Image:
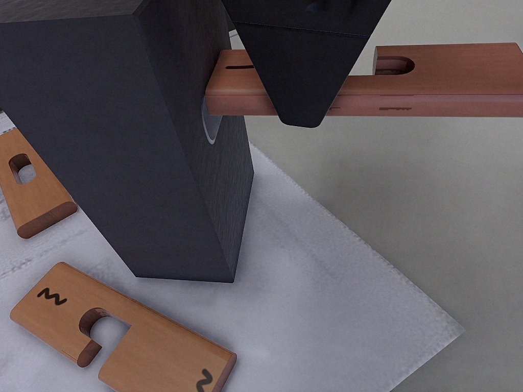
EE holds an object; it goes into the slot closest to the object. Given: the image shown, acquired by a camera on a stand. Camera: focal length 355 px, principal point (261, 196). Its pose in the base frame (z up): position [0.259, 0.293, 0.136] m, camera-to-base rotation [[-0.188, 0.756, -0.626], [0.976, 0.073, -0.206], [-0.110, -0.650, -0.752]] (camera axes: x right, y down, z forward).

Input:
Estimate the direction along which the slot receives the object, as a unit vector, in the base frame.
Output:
[0.07, -1.00, 0.00]
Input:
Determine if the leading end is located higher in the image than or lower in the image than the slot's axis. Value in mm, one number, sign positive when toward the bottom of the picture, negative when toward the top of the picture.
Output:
-4.5
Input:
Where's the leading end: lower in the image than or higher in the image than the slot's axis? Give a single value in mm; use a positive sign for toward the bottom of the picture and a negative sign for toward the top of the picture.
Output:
-4.5
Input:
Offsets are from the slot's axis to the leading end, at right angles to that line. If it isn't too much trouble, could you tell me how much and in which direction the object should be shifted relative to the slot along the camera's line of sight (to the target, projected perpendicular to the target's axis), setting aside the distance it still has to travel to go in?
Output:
2.4 mm away from the camera
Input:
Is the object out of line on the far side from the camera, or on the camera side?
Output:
On the camera side, 2.4 mm.
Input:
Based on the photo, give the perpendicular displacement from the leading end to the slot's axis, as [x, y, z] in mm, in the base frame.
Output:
[0.4, 0.0, -5.1]
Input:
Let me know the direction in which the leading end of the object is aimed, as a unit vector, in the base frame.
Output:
[0.04, -1.00, 0.01]
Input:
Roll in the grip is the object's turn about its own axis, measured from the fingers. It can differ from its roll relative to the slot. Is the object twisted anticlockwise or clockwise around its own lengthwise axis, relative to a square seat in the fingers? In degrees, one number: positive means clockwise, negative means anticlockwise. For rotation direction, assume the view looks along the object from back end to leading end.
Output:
0
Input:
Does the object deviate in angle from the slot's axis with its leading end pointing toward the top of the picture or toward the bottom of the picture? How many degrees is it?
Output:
up, 1°
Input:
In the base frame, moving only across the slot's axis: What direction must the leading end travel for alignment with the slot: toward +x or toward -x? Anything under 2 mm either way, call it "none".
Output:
none
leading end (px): (217, 81)
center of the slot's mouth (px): (217, 95)
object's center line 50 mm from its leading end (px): (376, 79)
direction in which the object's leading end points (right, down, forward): [-0.98, -0.05, 0.18]
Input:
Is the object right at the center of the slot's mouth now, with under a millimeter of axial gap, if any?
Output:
yes
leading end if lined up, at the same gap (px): (220, 95)
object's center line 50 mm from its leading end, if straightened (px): (376, 76)
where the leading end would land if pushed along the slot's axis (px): (214, 81)
